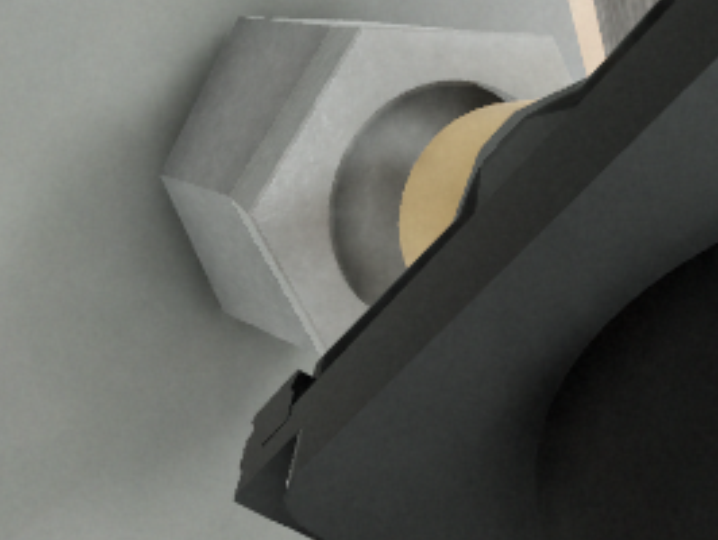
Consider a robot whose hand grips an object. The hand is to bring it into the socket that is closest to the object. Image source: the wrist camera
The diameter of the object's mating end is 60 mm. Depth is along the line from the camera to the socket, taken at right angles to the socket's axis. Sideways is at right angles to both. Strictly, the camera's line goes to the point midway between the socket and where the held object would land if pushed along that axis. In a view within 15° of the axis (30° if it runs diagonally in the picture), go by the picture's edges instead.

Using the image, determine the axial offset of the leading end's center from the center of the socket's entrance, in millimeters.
6 mm
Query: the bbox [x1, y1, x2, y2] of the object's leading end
[397, 102, 603, 326]
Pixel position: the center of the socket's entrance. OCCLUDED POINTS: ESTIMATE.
(453, 208)
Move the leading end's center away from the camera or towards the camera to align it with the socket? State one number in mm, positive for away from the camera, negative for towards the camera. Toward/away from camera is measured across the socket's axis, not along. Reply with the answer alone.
-11
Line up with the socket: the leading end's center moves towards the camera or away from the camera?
Towards
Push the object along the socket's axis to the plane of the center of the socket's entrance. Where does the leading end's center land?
(495, 211)
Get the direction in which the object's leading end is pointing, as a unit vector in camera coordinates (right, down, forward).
[-0.38, -0.10, 0.92]
